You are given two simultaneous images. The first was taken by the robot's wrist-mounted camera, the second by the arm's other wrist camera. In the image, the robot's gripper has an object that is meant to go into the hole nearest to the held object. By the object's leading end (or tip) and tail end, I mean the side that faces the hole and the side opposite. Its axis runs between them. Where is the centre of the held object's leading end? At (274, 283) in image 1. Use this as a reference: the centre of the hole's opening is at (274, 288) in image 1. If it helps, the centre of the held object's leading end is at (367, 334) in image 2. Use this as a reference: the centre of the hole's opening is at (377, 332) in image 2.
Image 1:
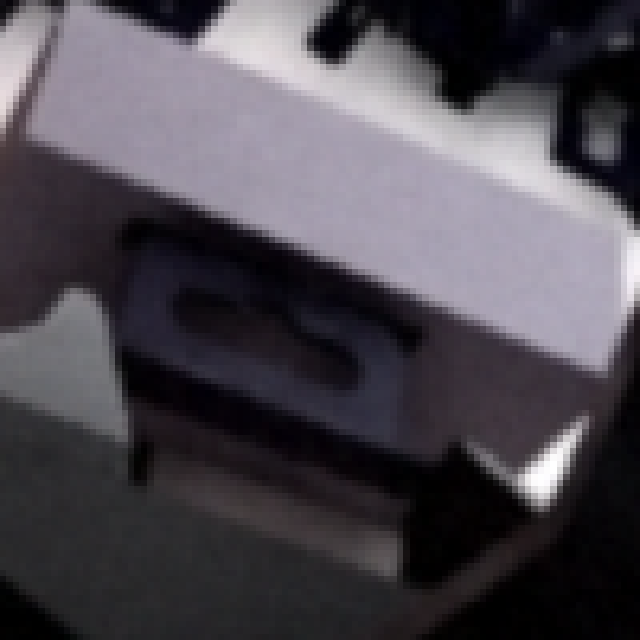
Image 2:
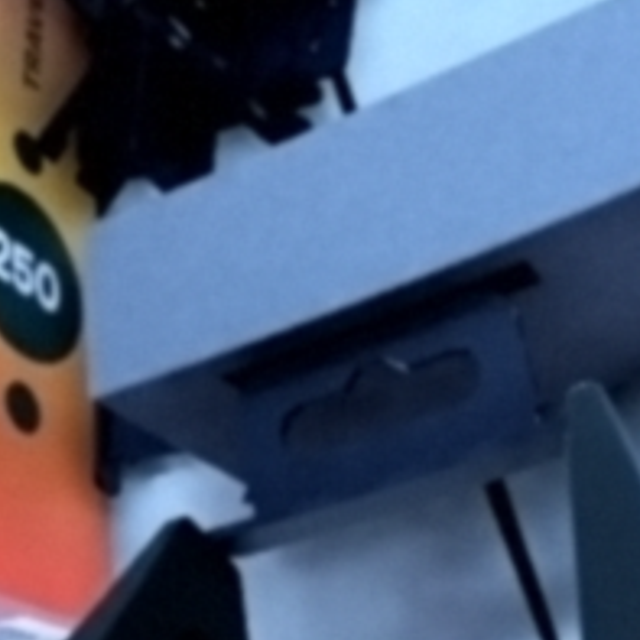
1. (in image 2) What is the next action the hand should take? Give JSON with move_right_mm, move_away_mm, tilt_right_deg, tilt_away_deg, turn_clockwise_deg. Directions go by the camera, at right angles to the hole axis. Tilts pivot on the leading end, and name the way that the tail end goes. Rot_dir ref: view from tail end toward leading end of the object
{"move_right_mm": 1.4, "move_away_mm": 1.8, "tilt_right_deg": 1, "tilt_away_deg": 0, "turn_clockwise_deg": 0}
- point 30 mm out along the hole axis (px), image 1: (245, 461)
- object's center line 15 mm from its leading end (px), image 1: (260, 366)
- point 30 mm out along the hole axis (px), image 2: (418, 535)
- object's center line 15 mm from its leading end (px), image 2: (385, 434)
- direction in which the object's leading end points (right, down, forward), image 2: [-0.14, -0.71, 0.69]
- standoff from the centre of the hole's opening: 1 mm
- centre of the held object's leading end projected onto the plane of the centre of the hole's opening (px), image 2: (366, 328)
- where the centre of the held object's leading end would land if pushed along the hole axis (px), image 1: (275, 277)
